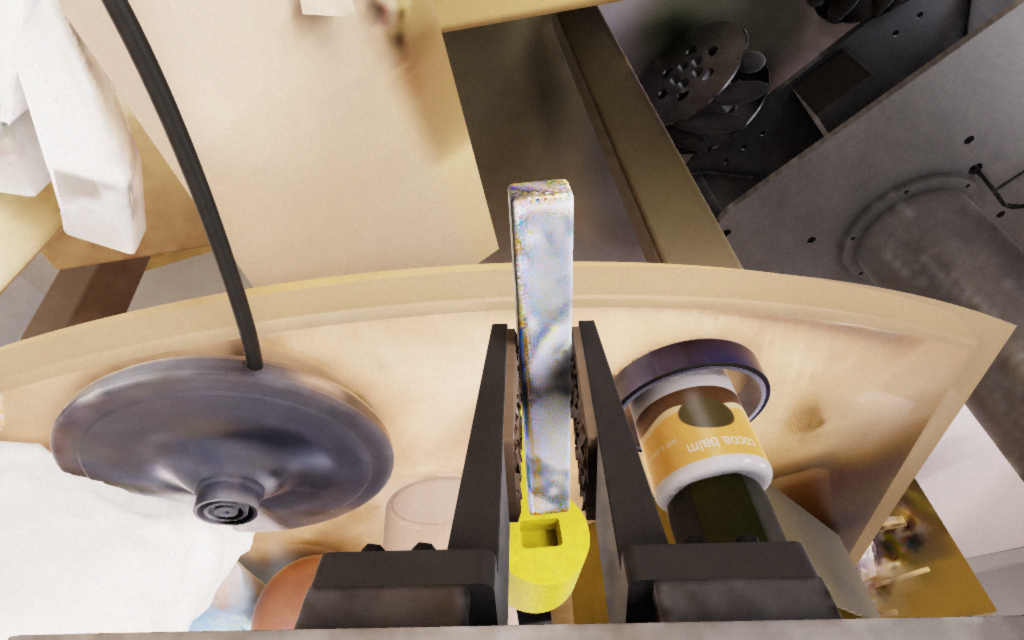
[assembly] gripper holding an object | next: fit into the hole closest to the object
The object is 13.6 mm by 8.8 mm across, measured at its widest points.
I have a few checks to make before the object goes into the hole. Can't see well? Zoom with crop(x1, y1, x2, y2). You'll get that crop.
crop(440, 380, 640, 580)
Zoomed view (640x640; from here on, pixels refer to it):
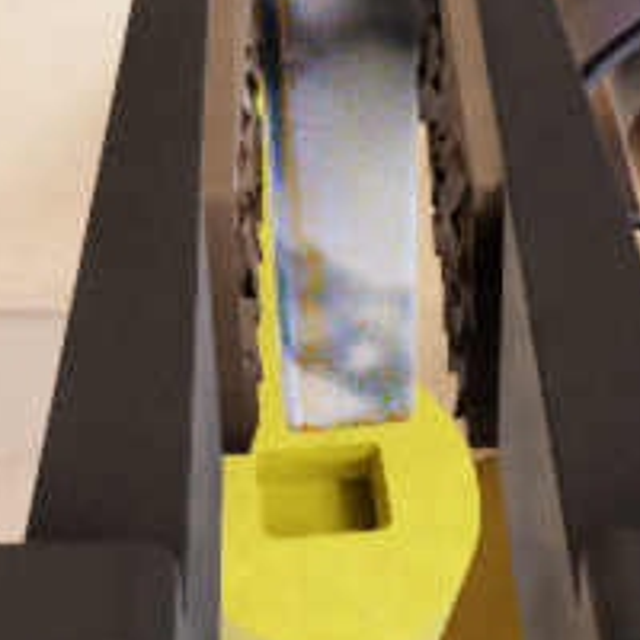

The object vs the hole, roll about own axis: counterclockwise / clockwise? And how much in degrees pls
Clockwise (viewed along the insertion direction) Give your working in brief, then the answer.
Across its leading end, its midline runs from [282, 404] to [408, 389]
Matched to the hole, that would run from [282, 404] to [408, 388]
So it's rolled about 0°
Answer: 0 degrees

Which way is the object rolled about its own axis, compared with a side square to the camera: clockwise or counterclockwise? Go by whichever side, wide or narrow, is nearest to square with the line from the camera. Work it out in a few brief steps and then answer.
Across its leading end, its midline runs from [282, 404] to [408, 389]
Square to the camera, that would run from [282, 397] to [409, 396]
So it's rolled about 7° counterclockwise
Answer: counterclockwise

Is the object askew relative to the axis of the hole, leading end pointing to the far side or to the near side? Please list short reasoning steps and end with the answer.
If it were straight, the object would be seen about 26° from end-on
It's seen about 33° from end-on
Its back end leans 33 - 26 = 7° to the far side, so its leading end points to the near side
Answer: near side

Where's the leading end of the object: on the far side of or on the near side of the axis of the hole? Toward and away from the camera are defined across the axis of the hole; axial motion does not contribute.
near side

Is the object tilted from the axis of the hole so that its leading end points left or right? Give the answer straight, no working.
right

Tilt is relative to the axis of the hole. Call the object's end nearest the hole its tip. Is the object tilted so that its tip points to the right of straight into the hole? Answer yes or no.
yes

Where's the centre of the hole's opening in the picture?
[323, 489]

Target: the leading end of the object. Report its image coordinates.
[345, 396]

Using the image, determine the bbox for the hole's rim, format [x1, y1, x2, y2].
[253, 441, 394, 540]

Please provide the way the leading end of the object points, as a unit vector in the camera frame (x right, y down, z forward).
[0.05, 0.77, 0.63]

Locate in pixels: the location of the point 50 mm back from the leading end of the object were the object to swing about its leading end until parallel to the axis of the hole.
[405, 140]

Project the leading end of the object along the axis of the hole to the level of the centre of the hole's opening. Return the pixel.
[320, 502]
